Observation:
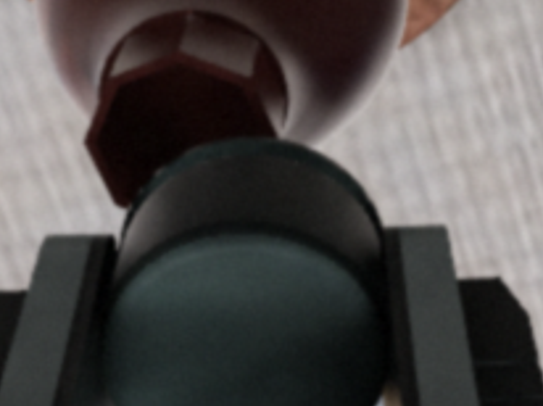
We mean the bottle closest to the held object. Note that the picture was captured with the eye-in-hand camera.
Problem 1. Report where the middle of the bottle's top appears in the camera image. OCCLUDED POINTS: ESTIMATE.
(181, 142)
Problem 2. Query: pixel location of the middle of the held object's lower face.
(253, 257)
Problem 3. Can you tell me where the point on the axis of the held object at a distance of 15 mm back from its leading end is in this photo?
(245, 343)
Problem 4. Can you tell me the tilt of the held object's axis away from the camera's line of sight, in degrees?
33.0 deg
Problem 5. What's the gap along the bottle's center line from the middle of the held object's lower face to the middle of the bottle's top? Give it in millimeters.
14.3 mm
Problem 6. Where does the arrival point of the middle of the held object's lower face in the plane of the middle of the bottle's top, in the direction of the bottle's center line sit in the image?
(260, 192)
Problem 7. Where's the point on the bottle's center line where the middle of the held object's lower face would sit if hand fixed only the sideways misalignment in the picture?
(165, 202)
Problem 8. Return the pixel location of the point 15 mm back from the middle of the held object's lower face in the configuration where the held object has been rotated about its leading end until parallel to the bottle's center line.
(243, 341)
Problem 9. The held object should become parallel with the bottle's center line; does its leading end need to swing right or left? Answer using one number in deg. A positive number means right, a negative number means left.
0.9
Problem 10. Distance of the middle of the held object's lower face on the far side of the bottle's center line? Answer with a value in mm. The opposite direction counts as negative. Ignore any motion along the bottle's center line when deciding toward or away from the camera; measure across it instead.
4.8
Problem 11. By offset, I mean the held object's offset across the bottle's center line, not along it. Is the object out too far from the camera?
Yes
